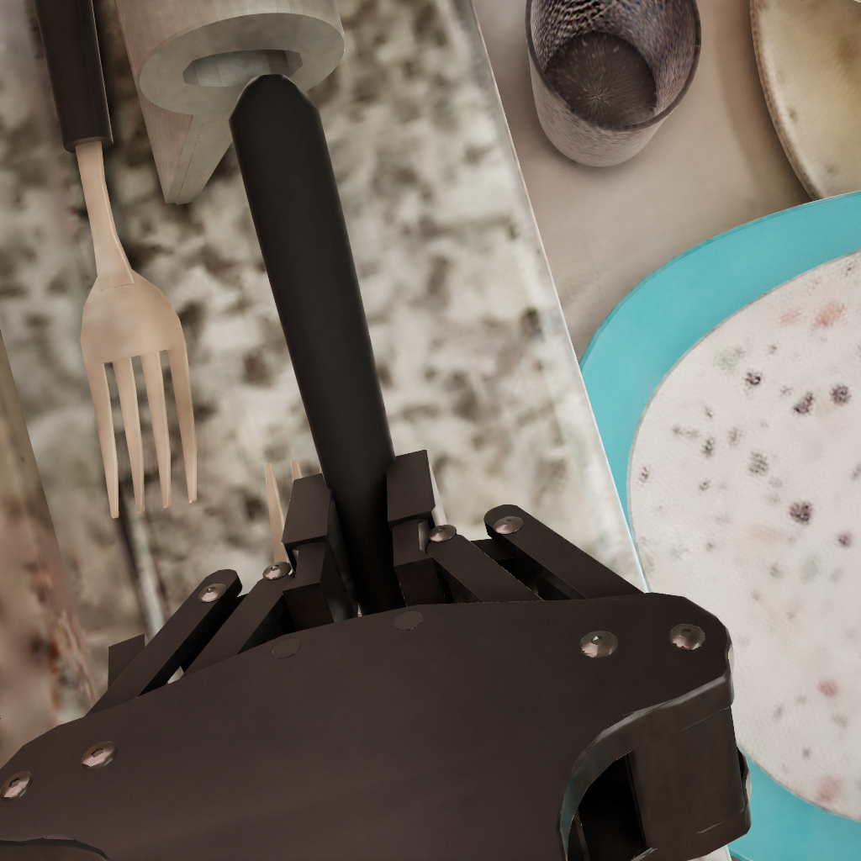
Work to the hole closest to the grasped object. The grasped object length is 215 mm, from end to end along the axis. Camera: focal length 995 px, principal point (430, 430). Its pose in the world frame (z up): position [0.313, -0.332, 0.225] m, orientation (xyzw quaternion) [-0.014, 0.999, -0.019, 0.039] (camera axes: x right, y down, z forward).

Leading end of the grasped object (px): (266, 85)
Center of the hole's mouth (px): (244, 68)
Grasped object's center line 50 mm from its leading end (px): (332, 355)
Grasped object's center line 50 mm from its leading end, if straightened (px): (337, 354)
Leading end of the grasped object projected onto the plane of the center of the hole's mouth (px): (263, 75)
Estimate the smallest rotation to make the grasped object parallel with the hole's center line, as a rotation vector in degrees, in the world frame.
[-1, 0, 1]
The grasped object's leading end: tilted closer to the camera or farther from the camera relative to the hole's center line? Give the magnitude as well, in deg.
Farther, 1 deg
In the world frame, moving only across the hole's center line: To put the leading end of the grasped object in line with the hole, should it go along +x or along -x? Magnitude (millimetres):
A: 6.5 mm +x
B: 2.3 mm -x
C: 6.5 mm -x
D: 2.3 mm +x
D
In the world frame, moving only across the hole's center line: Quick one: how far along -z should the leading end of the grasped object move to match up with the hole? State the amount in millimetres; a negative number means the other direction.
-4.7
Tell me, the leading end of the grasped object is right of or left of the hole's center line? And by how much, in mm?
Right, 3.0 mm
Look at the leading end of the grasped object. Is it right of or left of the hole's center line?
Right
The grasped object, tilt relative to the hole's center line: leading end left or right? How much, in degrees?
Right, 1 deg
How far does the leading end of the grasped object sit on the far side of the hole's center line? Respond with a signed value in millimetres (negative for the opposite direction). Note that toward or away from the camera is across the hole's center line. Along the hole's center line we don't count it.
4.3
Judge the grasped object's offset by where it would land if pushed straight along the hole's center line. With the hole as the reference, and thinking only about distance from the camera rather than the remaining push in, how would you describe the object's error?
Further from the camera than the target
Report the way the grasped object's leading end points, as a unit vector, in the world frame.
[0.27, -0.96, -0.02]
